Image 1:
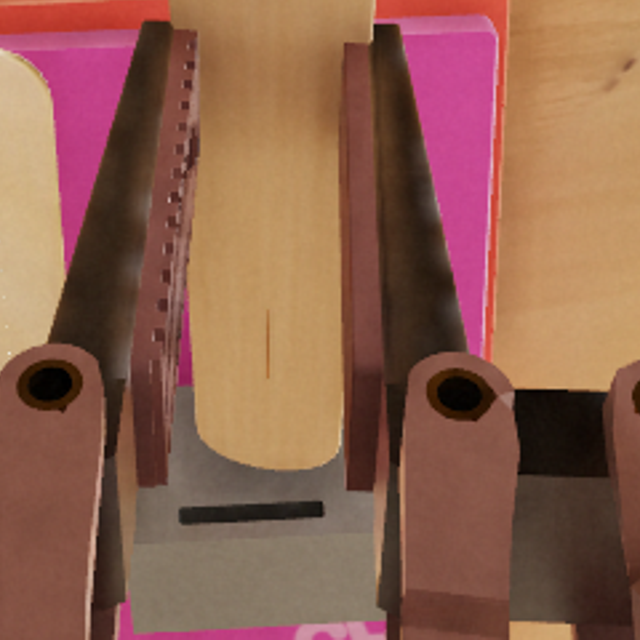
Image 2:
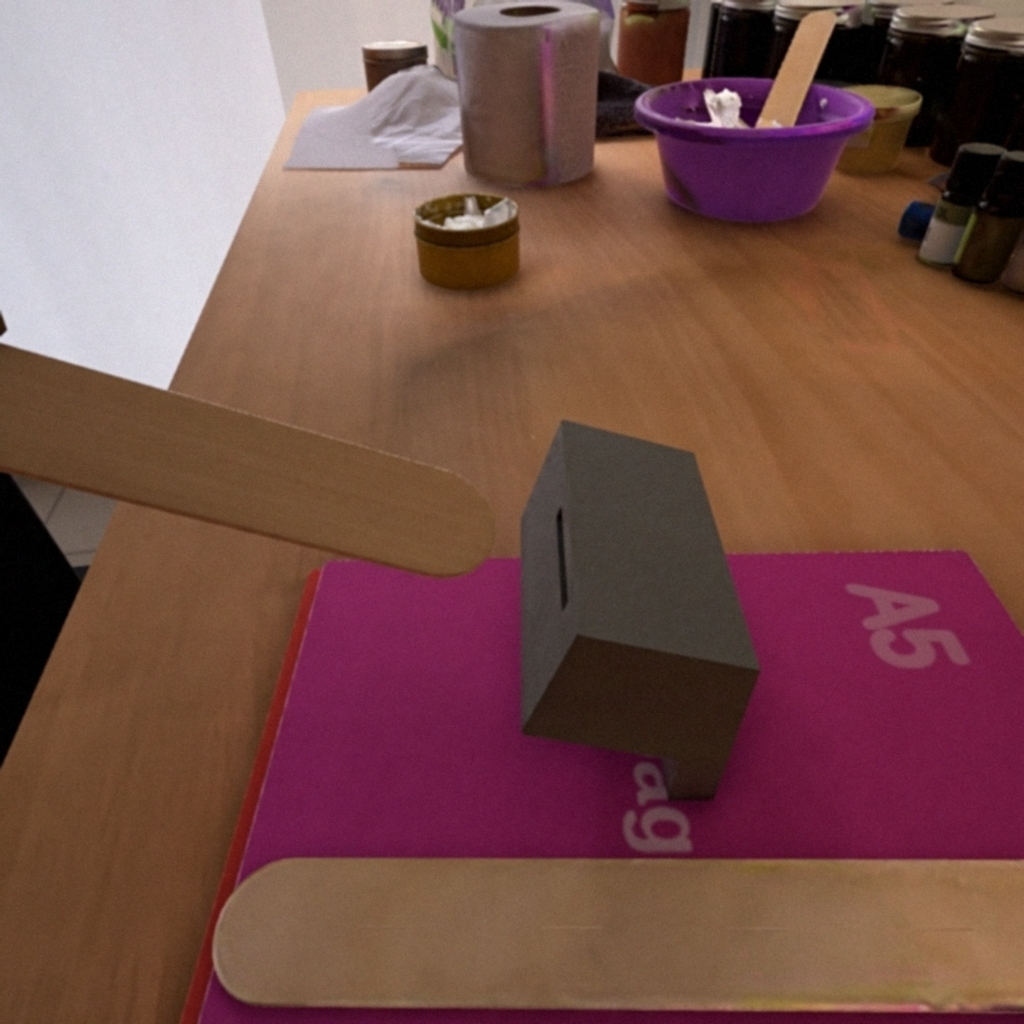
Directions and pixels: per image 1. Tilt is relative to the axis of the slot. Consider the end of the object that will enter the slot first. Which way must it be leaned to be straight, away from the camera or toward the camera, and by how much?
Toward the camera, 4.4°
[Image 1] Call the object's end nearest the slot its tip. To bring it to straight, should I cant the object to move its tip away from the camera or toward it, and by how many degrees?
Tip toward the camera, 4.4°
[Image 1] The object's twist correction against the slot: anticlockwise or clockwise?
The twist correction is anticlockwise.
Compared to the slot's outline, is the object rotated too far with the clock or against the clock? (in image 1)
with
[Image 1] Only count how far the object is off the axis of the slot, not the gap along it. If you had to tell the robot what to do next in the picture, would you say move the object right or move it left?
I'd say move it left.
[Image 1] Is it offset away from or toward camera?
Away
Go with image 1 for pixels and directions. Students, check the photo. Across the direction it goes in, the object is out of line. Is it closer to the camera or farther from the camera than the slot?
Farther
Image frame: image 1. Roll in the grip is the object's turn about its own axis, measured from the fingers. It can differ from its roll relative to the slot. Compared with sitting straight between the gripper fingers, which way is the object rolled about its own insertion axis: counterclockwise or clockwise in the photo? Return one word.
clockwise
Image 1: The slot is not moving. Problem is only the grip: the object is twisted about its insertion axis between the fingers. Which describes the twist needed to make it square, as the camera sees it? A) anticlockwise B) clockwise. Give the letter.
A
